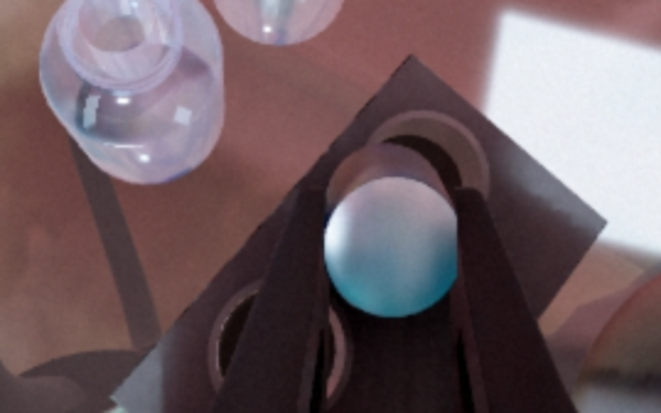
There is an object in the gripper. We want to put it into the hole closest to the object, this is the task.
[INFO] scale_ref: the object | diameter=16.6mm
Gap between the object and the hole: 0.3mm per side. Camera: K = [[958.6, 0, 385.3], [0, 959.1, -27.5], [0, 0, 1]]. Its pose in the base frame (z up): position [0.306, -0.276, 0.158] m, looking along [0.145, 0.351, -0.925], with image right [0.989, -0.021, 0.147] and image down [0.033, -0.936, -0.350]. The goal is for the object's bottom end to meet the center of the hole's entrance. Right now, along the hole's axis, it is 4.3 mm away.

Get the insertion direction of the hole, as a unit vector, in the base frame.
[0.00, 0.00, -1.00]
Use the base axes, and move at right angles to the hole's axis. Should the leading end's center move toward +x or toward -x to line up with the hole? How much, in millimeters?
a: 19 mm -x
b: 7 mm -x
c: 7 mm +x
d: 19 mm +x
c
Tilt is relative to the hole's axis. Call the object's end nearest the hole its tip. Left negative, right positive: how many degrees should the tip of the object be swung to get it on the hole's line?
-5°
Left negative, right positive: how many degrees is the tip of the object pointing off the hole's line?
5°
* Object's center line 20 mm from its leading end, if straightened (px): (409, 181)
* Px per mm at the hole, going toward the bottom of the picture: 6.9
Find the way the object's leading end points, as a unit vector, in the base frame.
[0.10, 0.35, -0.93]
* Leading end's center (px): (385, 203)
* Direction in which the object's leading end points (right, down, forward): [-0.05, 0.00, 1.00]
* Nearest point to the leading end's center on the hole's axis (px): (430, 171)
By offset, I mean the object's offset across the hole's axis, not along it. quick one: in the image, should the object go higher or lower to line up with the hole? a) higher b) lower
a
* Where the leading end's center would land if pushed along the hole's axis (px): (380, 206)
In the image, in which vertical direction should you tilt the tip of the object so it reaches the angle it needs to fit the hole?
Down
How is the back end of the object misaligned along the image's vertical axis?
Tilted down
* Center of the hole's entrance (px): (424, 176)
